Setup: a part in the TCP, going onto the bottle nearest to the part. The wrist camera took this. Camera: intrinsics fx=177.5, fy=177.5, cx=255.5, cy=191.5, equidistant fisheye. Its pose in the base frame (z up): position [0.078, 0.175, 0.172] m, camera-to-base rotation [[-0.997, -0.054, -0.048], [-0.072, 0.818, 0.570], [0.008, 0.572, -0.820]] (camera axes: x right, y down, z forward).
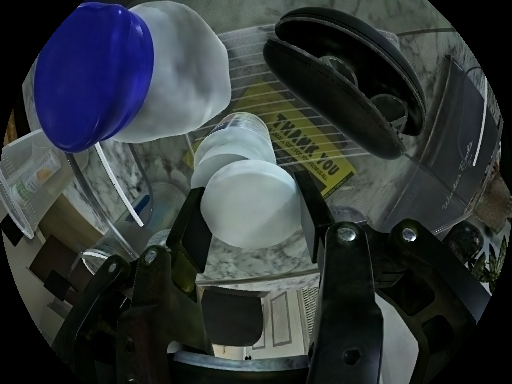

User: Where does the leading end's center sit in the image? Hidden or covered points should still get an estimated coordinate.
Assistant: (252, 202)
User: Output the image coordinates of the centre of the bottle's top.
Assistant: (229, 191)
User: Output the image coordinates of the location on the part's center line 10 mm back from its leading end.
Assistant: (251, 217)
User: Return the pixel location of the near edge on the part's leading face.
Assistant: (258, 159)
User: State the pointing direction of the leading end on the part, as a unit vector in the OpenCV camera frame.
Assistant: [0.01, -0.58, 0.82]
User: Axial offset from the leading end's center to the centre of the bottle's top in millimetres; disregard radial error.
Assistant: 4.5 mm
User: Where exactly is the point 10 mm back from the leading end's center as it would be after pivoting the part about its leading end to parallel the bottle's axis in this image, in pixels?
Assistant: (251, 216)
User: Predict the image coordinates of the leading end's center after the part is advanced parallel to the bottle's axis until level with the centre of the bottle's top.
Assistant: (252, 197)
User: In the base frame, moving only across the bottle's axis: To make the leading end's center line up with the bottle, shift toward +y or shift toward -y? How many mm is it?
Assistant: -y, 2.8 mm
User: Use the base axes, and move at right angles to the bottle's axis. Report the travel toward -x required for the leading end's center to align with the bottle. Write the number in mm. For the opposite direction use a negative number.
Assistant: -11.4
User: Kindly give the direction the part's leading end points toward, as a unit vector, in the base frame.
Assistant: [-0.01, -0.01, -1.00]
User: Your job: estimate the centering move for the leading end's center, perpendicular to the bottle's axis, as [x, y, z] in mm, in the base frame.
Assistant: [11.4, -2.8, 0.0]
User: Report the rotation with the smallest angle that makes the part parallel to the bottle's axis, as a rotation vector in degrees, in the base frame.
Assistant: [0, -1, 0]
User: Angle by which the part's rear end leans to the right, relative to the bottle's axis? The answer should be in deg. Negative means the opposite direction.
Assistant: -1
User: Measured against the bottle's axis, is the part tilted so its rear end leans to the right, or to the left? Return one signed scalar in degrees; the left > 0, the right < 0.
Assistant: 1
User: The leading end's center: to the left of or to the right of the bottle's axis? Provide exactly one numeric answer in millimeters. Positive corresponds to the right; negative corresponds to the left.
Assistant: 11.6
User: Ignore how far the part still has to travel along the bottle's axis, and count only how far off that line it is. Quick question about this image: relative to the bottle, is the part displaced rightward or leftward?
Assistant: It's displaced rightward.
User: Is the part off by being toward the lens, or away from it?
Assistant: Away from the lens, 2.1 mm.
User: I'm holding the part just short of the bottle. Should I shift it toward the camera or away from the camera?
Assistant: I should shift it toward the camera.
